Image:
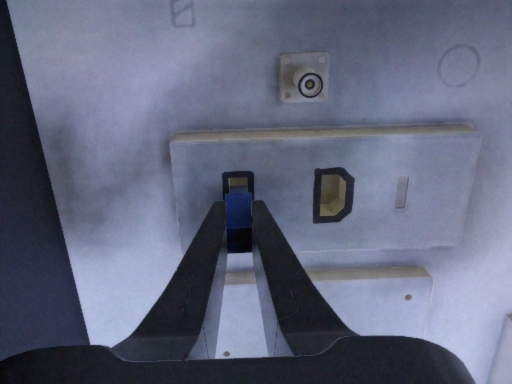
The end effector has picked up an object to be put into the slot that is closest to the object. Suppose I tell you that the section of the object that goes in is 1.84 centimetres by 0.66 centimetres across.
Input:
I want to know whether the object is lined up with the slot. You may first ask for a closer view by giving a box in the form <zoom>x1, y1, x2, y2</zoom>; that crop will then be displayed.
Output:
<zoom>200, 180, 300, 280</zoom>
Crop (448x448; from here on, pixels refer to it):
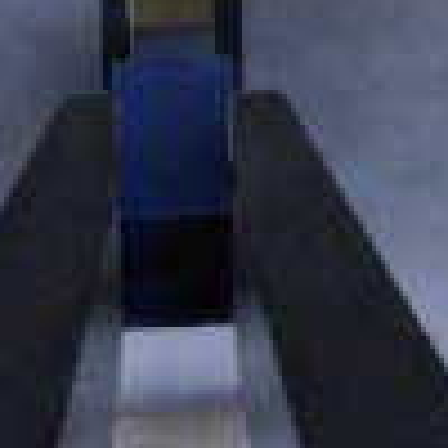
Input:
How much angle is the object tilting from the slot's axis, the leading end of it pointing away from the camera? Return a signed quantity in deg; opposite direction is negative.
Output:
0
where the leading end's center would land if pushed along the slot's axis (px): [176, 120]
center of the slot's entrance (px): [174, 91]
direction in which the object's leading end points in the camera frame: [-0.05, -0.42, 0.91]
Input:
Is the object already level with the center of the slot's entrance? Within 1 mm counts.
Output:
yes
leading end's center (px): [176, 120]
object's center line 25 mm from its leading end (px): [179, 268]
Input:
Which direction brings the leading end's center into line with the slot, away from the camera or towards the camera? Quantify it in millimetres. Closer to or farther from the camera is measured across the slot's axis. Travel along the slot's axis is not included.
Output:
towards, 2.8 mm
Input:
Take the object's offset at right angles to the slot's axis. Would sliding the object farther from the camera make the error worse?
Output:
Yes
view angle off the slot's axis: 26°
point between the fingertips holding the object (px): [162, 134]
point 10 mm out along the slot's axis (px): [174, 143]
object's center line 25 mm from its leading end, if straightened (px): [175, 267]
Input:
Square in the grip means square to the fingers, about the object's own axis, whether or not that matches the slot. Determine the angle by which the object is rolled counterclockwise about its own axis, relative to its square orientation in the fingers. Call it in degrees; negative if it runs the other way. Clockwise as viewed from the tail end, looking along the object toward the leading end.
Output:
2
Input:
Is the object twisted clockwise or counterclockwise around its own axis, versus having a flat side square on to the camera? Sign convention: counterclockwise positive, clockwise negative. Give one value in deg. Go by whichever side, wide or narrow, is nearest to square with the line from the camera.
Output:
2
